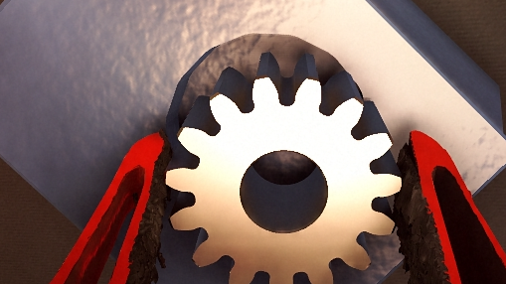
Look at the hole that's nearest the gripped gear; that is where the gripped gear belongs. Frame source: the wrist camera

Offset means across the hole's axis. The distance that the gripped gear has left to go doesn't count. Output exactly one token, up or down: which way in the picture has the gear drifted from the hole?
down
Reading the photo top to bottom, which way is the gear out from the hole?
Toward the bottom
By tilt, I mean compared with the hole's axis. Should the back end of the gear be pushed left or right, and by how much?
Left, 4°
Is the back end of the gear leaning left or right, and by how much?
Right, 4°
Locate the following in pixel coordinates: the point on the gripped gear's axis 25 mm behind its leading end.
[284, 191]
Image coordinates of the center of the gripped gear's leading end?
[284, 150]
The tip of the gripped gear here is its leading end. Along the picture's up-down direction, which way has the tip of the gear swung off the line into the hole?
Upward
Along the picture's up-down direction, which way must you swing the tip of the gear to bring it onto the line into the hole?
Downward
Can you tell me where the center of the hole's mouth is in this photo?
[267, 136]
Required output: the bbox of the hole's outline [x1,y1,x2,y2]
[166, 33, 370, 234]
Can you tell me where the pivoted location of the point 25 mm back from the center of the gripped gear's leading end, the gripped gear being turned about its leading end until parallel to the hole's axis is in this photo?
[273, 181]
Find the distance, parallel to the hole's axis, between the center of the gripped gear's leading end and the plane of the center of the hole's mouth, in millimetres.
Can't tell exactly from nearly end-on: roughly 0 to 17 mm. A side view would settle it.
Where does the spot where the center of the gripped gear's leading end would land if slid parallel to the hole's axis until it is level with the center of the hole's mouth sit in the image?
[286, 146]
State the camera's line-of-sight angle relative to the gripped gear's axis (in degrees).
17°
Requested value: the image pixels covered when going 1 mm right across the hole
4.6
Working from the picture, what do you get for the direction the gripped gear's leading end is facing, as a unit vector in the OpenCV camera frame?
[-0.03, -0.25, 0.97]
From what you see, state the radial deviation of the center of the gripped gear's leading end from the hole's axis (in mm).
4.6 mm
